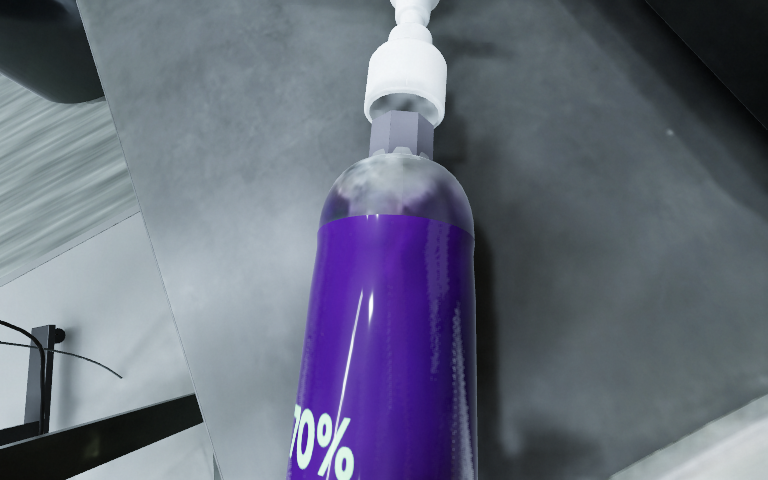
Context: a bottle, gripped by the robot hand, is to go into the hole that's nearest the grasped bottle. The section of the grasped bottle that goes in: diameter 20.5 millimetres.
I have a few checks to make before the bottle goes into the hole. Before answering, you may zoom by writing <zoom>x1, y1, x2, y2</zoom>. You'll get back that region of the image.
<zoom>250, 30, 590, 370</zoom>
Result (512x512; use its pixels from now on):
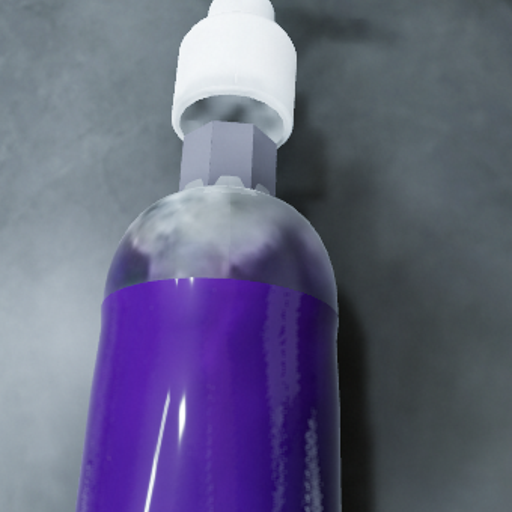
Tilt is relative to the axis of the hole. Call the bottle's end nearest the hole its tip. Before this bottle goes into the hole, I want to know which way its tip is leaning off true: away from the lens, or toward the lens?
Away from the lens
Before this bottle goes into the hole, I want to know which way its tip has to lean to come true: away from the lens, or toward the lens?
Toward the lens
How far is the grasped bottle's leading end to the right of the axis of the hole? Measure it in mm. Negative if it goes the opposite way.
-0.2
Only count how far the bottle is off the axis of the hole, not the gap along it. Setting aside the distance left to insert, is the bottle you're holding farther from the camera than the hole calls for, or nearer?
Farther
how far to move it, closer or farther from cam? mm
closer, 2.8 mm
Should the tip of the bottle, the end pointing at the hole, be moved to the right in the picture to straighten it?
Yes
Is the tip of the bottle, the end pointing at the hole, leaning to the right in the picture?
No
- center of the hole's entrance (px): (231, 127)
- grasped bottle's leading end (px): (228, 151)
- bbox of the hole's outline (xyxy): [179, 94, 283, 155]
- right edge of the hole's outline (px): (284, 131)
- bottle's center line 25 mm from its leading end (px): (223, 252)
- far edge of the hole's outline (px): (229, 155)
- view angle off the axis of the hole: 57°
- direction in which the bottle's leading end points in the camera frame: [0.06, -0.95, 0.30]
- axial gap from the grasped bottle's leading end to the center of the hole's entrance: 4.1 mm
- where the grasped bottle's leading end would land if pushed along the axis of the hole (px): (230, 134)
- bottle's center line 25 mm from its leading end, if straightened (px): (219, 255)
